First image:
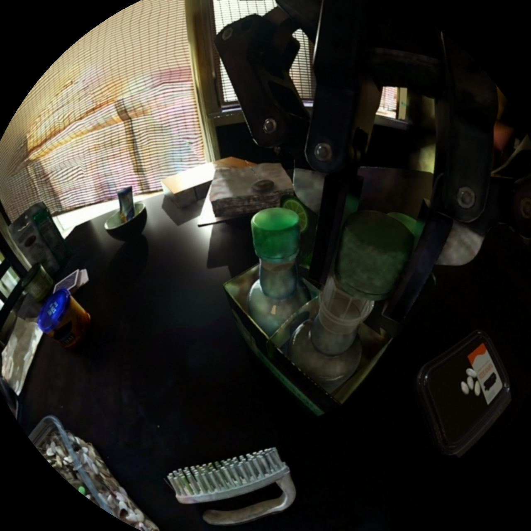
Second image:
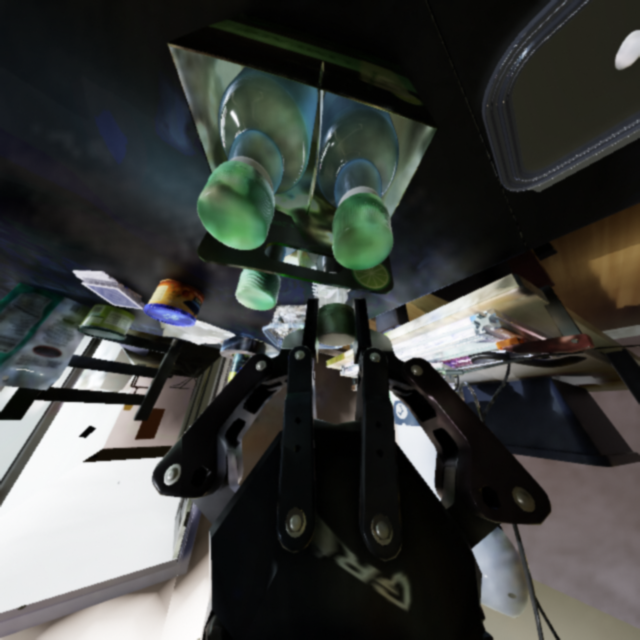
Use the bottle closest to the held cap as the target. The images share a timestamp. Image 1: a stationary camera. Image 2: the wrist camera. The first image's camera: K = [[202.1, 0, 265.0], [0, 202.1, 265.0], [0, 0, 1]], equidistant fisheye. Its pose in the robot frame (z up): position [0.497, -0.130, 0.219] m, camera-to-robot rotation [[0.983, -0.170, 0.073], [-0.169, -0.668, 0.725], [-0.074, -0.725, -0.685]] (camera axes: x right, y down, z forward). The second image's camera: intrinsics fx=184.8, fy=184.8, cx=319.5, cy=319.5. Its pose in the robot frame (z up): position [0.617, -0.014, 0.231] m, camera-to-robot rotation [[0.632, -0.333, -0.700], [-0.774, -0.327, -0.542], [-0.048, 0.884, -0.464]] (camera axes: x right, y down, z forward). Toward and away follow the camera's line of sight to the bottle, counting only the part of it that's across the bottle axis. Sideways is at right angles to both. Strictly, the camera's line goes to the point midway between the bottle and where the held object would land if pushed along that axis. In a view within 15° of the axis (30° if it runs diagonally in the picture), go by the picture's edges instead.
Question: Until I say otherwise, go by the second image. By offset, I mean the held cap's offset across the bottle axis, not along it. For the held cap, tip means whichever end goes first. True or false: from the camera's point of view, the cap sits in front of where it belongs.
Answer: True
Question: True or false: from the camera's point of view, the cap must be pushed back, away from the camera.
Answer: True
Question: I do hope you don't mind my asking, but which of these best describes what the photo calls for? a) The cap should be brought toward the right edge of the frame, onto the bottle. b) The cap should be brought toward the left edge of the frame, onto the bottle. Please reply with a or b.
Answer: b
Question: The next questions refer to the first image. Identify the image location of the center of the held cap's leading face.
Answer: (366, 274)
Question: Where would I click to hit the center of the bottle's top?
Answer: (353, 278)
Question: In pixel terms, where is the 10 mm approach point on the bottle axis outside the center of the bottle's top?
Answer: (359, 258)
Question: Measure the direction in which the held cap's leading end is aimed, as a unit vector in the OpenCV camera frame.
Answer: [0.08, 0.72, 0.69]
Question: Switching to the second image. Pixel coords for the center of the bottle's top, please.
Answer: (330, 310)
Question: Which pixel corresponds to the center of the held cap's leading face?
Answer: (336, 312)
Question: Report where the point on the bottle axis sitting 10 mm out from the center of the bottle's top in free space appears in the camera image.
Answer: (330, 322)
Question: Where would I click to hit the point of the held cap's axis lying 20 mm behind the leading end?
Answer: (336, 340)
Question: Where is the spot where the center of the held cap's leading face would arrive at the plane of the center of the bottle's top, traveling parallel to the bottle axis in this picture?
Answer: (336, 308)
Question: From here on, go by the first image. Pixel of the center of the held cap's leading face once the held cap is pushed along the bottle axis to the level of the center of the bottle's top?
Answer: (363, 279)
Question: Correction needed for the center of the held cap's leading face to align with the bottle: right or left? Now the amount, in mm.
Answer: left, 4 mm
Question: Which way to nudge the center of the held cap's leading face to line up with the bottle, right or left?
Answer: left
